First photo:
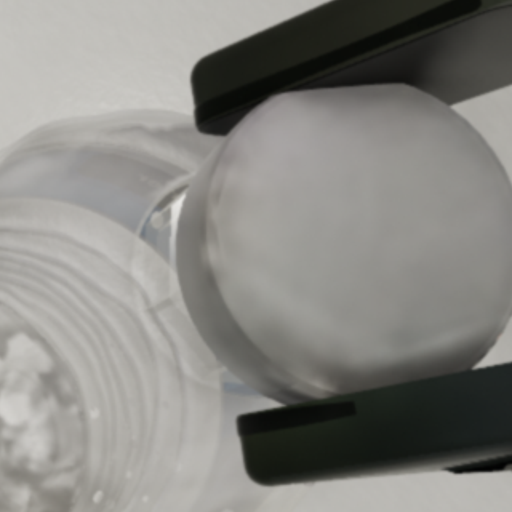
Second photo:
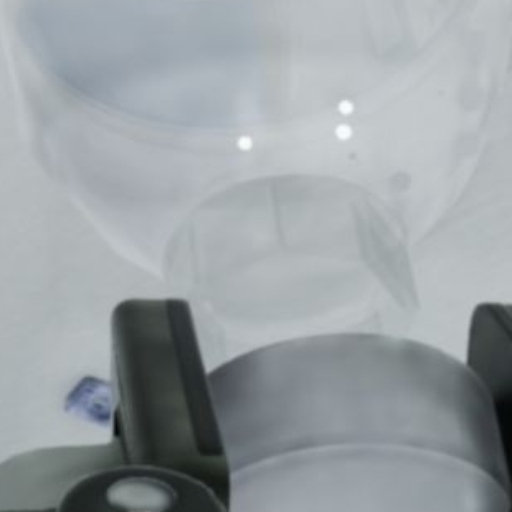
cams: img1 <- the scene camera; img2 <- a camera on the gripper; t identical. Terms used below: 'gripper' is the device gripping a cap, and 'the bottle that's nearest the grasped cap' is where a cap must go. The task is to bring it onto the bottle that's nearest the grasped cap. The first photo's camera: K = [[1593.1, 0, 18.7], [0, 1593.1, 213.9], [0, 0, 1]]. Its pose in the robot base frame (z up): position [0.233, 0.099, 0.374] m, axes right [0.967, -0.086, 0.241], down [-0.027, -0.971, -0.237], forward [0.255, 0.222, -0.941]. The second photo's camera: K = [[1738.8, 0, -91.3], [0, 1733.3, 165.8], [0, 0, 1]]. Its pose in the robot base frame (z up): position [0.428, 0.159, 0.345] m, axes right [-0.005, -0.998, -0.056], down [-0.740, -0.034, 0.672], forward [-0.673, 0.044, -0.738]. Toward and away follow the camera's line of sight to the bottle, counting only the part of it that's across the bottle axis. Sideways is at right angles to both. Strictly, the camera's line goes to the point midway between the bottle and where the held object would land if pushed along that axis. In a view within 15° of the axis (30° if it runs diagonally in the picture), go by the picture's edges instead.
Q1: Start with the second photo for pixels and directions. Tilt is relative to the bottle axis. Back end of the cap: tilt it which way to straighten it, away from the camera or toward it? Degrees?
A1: Toward the camera, 7°

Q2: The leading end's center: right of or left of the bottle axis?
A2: right

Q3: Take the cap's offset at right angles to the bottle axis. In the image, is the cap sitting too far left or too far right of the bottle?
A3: Right

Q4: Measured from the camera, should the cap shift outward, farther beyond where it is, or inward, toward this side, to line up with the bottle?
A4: Inward

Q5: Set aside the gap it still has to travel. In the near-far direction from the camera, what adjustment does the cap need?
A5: Move it nearer the camera.
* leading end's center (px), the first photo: (325, 258)
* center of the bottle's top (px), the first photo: (275, 262)
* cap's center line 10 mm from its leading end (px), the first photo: (361, 237)
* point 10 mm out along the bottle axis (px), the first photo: (317, 240)
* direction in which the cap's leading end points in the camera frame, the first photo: [-0.13, 0.22, 0.97]
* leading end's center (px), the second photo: (329, 419)
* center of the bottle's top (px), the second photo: (293, 326)
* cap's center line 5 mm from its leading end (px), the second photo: (336, 465)
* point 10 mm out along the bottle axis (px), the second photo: (305, 404)
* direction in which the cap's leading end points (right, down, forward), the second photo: [0.04, -0.75, 0.65]
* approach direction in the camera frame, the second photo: [0.06, -0.67, 0.74]
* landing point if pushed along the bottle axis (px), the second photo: (315, 327)
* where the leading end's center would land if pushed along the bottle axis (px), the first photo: (277, 283)

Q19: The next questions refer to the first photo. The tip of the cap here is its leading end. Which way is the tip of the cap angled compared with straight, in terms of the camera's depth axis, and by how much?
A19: Away from the camera, 7°

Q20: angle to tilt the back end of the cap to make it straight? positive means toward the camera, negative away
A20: -7°

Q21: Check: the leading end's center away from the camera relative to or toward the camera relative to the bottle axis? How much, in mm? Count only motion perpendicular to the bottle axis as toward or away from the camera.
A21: toward, 0.9 mm
